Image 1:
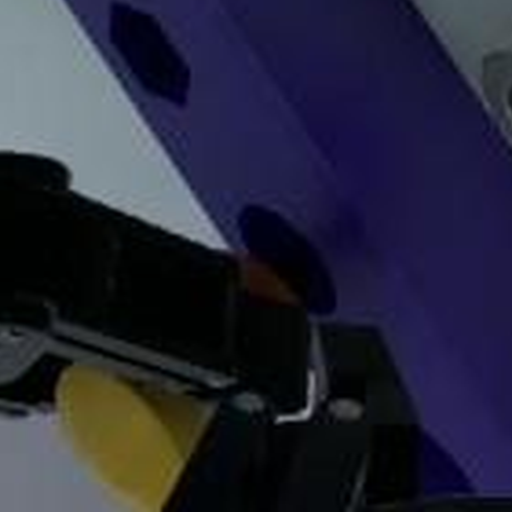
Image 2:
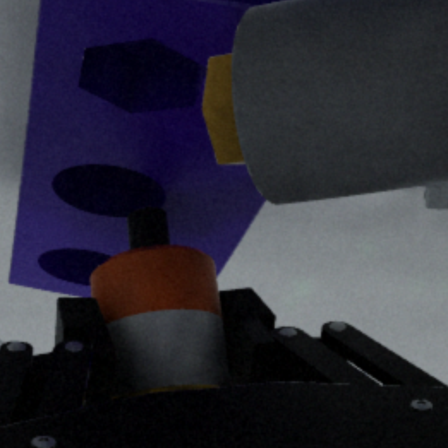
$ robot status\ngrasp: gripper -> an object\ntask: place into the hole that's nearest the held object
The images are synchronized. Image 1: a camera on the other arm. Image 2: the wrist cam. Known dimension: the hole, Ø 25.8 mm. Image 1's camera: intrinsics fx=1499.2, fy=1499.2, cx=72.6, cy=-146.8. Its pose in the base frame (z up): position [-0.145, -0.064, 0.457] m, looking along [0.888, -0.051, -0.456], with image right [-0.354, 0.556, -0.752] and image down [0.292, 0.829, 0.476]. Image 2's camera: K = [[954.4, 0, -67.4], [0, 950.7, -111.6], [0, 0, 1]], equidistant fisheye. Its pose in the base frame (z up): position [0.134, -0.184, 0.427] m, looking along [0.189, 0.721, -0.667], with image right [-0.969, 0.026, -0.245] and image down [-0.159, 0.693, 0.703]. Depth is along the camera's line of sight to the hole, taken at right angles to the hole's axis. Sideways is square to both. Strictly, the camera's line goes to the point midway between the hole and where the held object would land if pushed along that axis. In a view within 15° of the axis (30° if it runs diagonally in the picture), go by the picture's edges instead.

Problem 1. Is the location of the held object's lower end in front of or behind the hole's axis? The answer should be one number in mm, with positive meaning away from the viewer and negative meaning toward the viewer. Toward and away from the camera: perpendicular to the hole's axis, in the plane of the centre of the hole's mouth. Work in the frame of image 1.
-8.8

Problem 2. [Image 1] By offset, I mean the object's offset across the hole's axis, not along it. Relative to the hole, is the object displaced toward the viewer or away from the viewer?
Toward the viewer

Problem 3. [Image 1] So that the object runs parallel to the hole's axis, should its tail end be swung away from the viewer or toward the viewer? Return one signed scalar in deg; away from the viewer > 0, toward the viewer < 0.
13.0

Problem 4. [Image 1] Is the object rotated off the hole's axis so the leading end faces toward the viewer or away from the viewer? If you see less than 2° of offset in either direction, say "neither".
away
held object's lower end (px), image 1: (296, 270)
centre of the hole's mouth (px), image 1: (285, 260)
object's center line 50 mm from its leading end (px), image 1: (125, 436)
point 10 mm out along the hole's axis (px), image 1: (250, 291)
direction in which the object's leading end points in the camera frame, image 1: [0.67, -0.38, 0.64]
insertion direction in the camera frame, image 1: [0.75, -0.48, 0.46]
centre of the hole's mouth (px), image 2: (108, 192)
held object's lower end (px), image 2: (146, 214)
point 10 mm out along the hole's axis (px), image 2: (101, 231)
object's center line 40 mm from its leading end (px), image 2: (163, 384)
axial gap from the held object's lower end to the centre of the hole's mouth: 3.8 mm
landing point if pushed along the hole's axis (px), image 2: (148, 199)
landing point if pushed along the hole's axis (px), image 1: (309, 258)
